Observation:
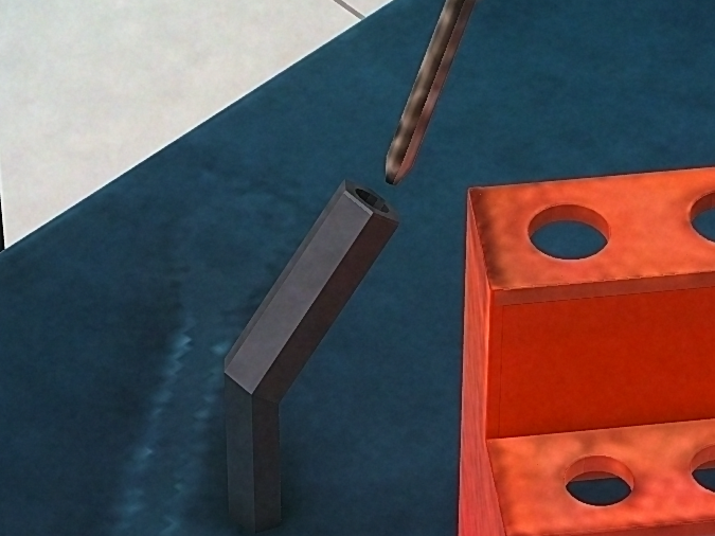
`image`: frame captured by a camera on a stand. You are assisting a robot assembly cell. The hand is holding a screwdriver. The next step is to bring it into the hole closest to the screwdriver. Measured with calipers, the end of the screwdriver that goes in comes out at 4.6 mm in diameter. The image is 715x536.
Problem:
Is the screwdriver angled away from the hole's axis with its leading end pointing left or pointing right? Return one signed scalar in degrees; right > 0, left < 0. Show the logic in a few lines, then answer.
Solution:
Leading end at [391, 183]
30 mm back along its center line: [455, 15]
If it were straight, that would be at [490, 34]
The difference has a component of 39.8 px left
At about 6.14 px/mm, that's 39.8 / 6.14 = 6.5 mm
Its tail end leans asin(6.5 / 30) = 13° that way, so its leading end points right
Answer: 13

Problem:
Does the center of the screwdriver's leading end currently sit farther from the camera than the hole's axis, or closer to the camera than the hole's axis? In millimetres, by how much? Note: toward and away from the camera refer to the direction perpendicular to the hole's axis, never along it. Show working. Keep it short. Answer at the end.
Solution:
Leading end at [391, 183], hole at [372, 200]
Gap along the axis ≈ 5.1 mm
Pushed straight in, it lands at [374, 207]
Its miss has a component of 4.7 px closer to the camera
Scale that way ≈ 1.51 px/mm
Offset = 4.7 / 1.51 = 3.1 mm
Answer: 3.1 mm closer

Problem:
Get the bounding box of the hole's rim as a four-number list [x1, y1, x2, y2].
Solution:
[355, 188, 389, 212]

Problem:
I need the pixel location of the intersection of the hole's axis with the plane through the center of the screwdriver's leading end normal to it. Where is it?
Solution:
[388, 176]
